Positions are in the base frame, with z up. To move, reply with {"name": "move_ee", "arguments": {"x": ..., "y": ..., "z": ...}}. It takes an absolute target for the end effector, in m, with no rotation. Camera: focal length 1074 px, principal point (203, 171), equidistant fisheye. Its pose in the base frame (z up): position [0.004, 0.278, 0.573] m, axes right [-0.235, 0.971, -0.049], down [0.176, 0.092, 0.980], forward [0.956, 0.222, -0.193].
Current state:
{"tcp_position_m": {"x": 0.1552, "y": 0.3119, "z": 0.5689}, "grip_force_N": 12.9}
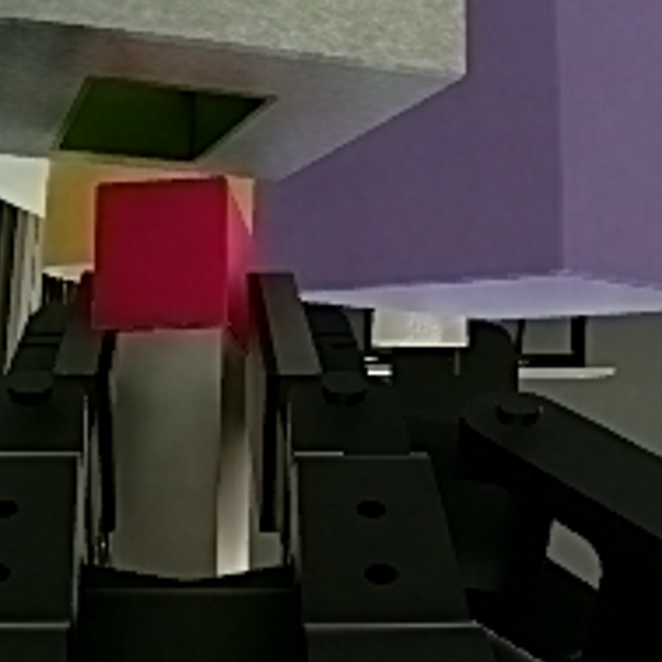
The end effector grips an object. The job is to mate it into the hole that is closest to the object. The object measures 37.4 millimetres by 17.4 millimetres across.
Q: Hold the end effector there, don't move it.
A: {"name": "move_ee", "arguments": {"x": 0.1552, "y": 0.3119, "z": 0.5689}}
